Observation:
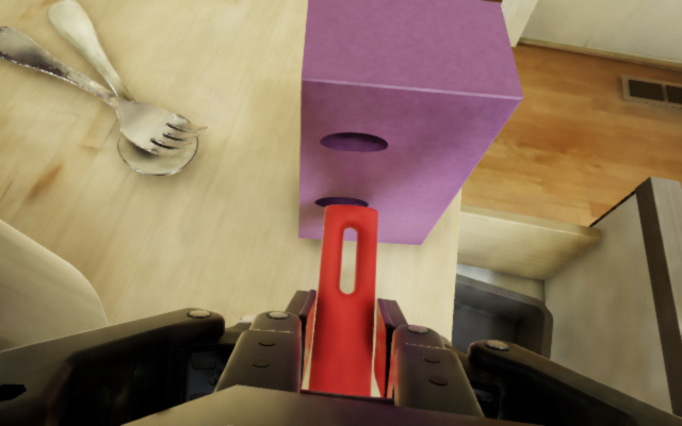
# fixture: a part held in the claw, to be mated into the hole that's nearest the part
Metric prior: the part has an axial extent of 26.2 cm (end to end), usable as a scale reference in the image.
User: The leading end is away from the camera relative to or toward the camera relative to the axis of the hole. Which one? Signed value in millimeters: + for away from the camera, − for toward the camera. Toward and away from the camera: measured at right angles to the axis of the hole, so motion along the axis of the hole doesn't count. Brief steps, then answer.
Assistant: Leading end at (352, 206), hole at (341, 203)
Gap along the axis ≈ 6.6 mm
Pushed straight in, it lands at (352, 192)
Its miss has a component of 10.5 px toward the camera
Scale that way ≈ 1.19 px/mm
Offset = 10.5 / 1.19 = 8.8 mm
=> -8.8

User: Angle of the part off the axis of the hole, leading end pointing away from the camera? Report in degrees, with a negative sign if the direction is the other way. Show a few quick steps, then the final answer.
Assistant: If it were straight, the part would be seen about 61° from end-on
It's seen about 63° from end-on
Its back end leans 63 - 61 = 2° away from the camera, so its leading end points toward the camera
=> -2

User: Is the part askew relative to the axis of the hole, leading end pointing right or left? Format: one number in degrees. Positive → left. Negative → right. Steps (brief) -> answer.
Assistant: Leading end at (352, 206)
50 mm back along its center line: (342, 333)
If it were straight, that would be at (351, 333)
The difference has a component of 9.1 px left
At about 2.87 px/mm, that's 9.1 / 2.87 = 3.2 mm
Its back end leans asin(3.2 / 50) = 4° that way, so its leading end points right
=> -4
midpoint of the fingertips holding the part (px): (343, 324)
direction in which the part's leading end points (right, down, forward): [0.08, -0.90, 0.43]
